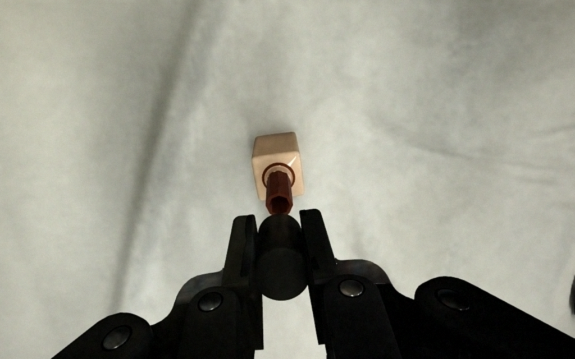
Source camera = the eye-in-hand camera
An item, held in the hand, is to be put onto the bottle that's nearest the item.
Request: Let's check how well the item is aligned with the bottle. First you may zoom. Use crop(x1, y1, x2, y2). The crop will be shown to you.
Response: crop(180, 100, 420, 340)
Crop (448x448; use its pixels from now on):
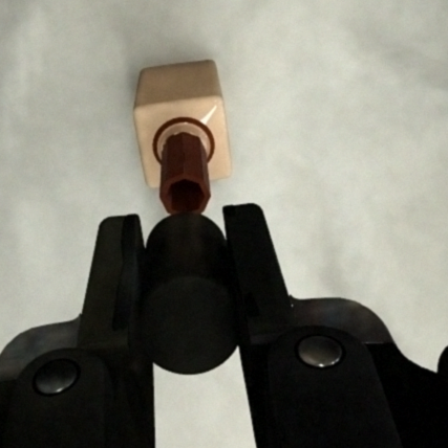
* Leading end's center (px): [186, 250]
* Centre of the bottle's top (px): [185, 196]
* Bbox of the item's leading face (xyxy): [145, 211, 227, 289]
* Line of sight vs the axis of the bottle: 27.2 degrees
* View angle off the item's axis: 19.3 degrees
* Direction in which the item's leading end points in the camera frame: [-0.03, -0.18, 0.98]
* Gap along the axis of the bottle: 29 mm
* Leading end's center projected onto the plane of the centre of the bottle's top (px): [184, 187]

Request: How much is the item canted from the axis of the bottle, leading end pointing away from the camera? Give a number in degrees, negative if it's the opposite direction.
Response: 12.7

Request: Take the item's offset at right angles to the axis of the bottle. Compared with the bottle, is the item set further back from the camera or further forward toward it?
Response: Further forward

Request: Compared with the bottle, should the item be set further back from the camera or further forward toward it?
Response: Further back

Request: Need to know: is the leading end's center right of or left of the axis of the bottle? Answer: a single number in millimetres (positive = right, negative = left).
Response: 0
